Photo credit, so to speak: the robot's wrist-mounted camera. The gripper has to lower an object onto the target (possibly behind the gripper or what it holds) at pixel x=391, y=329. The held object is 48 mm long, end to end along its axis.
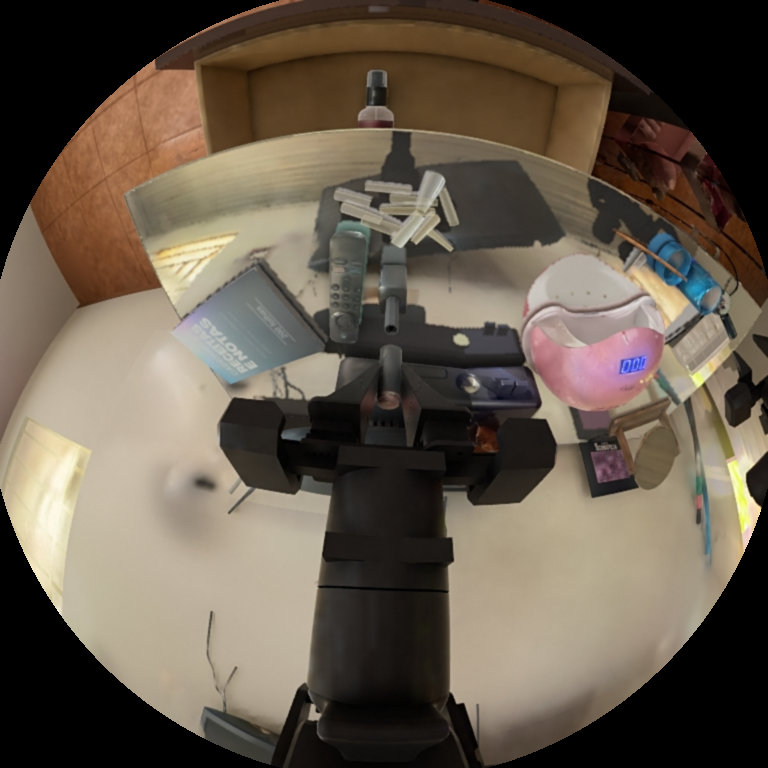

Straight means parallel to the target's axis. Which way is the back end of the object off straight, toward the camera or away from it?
Away from the camera, by 7°.

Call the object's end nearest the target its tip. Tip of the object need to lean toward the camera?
No

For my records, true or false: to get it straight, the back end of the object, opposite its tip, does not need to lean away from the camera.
True
